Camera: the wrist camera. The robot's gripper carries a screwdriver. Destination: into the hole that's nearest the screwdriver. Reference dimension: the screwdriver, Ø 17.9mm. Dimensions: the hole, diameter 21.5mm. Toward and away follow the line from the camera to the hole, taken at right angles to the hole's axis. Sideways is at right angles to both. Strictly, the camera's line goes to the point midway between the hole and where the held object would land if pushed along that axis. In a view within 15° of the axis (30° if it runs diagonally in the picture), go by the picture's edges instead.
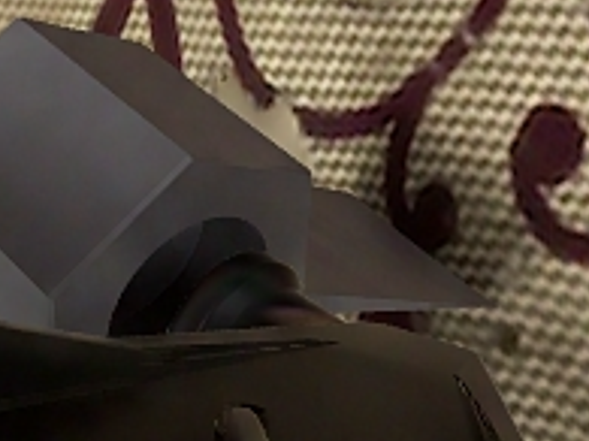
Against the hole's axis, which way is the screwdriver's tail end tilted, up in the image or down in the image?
Up
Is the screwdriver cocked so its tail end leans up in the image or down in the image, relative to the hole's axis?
Up
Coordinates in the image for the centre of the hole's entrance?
x=190, y=302
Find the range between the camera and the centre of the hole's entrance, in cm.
16.0 cm
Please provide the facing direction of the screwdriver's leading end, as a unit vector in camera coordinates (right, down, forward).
[-0.76, -0.40, 0.51]
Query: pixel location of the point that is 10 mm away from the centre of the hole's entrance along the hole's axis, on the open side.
x=248, y=354
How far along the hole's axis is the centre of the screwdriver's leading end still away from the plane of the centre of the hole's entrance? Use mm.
4.7 mm
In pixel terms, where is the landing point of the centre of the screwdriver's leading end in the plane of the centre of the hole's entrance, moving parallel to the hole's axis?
x=192, y=298
